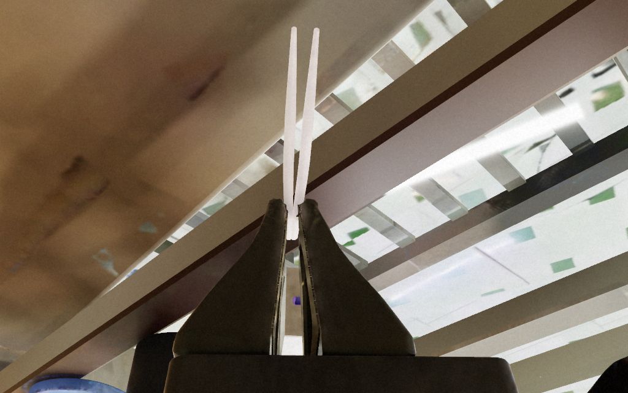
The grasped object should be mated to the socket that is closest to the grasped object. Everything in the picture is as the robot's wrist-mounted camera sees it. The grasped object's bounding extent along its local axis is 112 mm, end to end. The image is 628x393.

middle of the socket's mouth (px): (301, 300)
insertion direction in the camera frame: [-0.11, 0.67, 0.74]
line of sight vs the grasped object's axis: 20°
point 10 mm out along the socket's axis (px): (303, 289)
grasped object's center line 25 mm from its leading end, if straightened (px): (297, 192)
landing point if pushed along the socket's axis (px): (282, 300)

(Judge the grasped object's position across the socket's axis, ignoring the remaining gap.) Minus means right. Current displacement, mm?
8.3 mm

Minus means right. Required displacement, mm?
-8.3 mm

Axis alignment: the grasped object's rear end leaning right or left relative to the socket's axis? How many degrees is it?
1° left

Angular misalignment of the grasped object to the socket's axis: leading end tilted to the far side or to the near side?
far side

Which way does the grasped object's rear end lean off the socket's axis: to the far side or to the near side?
near side

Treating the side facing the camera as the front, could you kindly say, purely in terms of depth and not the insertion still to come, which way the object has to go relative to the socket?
Toward the back

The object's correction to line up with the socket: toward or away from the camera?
Away
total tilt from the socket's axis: 18°
